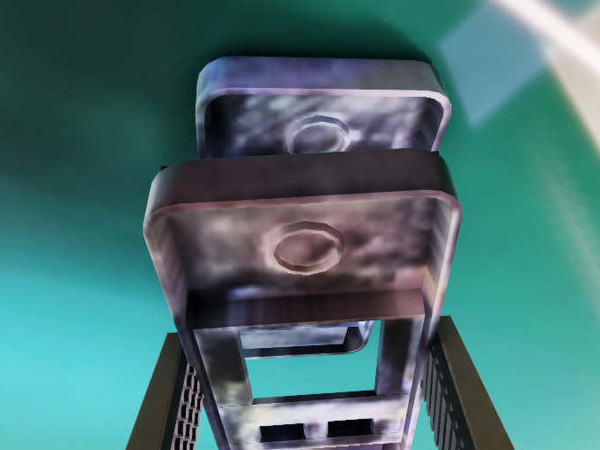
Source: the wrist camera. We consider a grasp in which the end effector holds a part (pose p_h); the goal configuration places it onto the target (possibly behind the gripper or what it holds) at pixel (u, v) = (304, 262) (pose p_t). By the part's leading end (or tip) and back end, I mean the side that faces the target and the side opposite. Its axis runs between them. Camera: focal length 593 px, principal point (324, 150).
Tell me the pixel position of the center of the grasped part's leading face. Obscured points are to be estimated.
(310, 334)
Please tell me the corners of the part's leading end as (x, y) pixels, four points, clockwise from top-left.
(146, 158), (451, 141), (399, 430), (232, 442)
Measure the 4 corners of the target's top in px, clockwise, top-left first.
(192, 88), (462, 92), (364, 355), (209, 363)
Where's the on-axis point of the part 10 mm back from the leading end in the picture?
(312, 371)
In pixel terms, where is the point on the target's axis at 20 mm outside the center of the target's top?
(310, 327)
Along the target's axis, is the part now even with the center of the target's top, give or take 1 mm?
no
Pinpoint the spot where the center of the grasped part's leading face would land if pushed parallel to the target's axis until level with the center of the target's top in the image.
(303, 257)
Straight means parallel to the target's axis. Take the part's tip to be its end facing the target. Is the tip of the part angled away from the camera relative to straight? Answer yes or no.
yes
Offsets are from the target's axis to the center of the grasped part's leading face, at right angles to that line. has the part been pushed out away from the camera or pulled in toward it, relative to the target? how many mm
pulled in toward the camera, 2.7 mm
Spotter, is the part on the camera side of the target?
Yes
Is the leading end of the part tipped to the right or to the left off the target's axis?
right
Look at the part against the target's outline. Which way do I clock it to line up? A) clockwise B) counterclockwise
A
